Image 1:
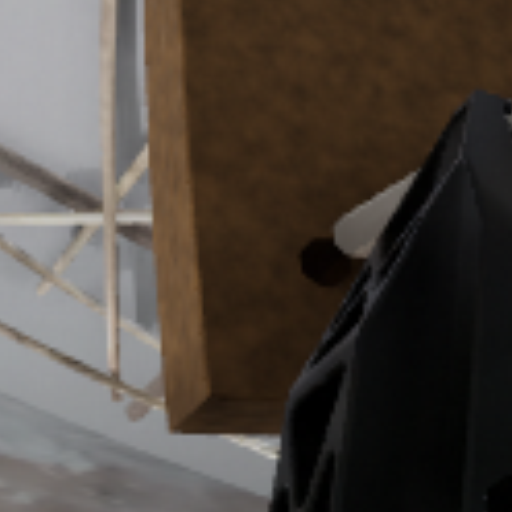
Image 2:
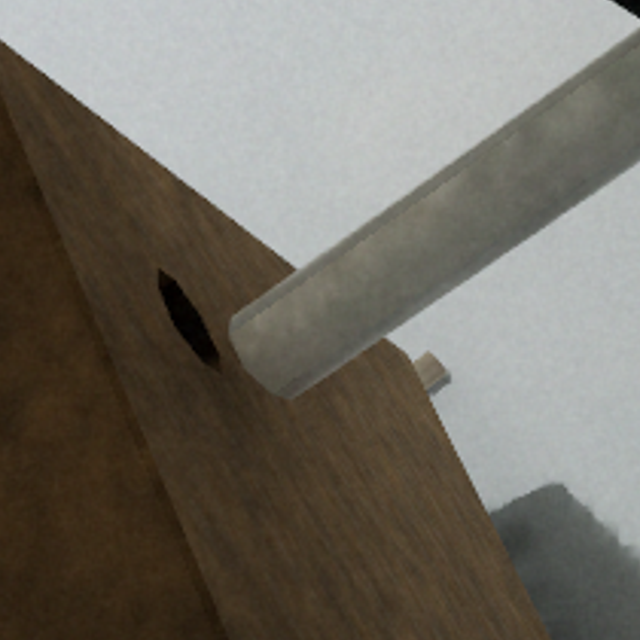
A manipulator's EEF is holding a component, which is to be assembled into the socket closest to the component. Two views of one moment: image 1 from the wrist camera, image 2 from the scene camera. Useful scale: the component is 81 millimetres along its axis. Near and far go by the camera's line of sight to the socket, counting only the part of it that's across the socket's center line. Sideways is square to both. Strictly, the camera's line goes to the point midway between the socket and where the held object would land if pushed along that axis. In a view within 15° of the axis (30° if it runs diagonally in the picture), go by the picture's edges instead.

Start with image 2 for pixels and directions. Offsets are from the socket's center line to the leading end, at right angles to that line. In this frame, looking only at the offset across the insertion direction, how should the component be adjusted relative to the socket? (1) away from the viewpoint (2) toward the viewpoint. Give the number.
2
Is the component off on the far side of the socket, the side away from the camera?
Yes
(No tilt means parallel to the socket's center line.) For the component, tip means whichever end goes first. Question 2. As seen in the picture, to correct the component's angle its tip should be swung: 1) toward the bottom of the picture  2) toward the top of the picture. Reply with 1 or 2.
2
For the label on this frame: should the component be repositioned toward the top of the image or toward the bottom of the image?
Top
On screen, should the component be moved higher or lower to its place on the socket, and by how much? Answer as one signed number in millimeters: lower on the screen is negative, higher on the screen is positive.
+5 mm
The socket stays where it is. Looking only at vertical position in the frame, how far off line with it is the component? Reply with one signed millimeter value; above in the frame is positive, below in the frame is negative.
-5 mm
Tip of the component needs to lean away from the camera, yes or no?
No
